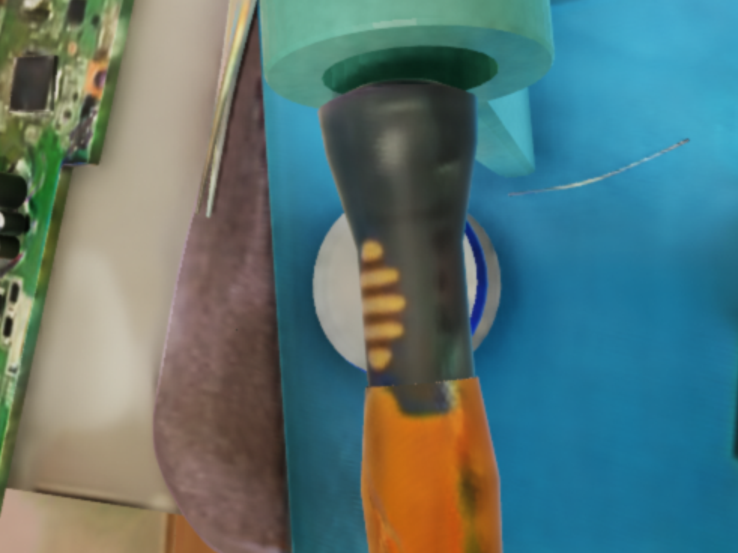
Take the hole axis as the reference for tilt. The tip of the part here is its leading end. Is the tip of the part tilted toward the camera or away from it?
toward
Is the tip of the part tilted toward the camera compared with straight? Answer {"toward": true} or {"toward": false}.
{"toward": true}
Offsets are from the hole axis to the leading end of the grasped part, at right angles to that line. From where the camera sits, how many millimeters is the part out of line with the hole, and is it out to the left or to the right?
1.7 mm, to the left
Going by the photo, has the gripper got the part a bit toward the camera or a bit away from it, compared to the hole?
A bit toward the camera, 3.2 mm.
